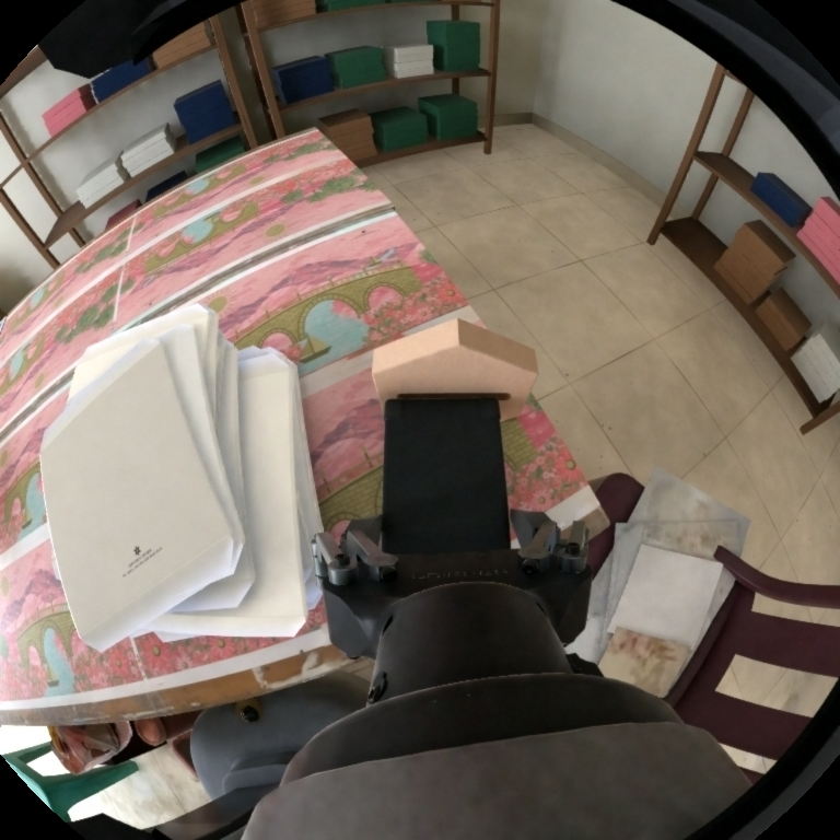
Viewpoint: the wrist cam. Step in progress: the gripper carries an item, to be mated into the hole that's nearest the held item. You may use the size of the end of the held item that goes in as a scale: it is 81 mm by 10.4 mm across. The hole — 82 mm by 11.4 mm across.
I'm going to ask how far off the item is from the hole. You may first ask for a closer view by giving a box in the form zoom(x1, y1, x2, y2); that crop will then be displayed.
zoom(320, 360, 600, 640)
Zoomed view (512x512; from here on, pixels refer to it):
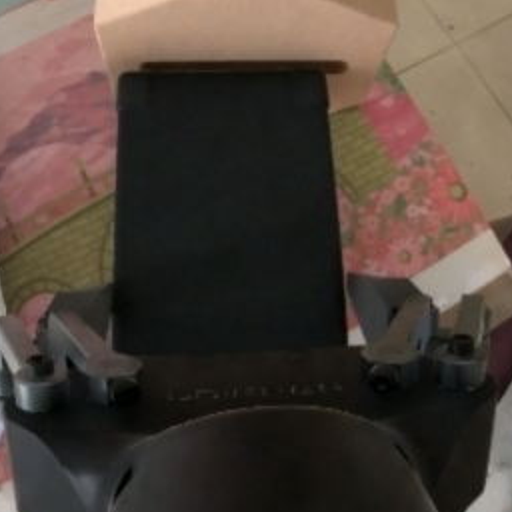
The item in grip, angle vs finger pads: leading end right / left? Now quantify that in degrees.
right, 1°
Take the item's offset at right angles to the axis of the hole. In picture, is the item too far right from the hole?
No
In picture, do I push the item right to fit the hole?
Yes
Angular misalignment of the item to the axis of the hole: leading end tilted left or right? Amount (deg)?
left, 1°
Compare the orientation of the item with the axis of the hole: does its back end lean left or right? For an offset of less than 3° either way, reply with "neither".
neither
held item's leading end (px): (221, 71)
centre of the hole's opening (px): (244, 67)
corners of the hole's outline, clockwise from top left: (137, 61), (351, 60), (346, 74), (140, 75)
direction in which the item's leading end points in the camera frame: [-0.01, -0.89, 0.45]
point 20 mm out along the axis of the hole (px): (246, 114)
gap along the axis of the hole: 2 mm
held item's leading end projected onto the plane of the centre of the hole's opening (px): (221, 67)
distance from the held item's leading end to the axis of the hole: 9 mm
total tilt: 2°
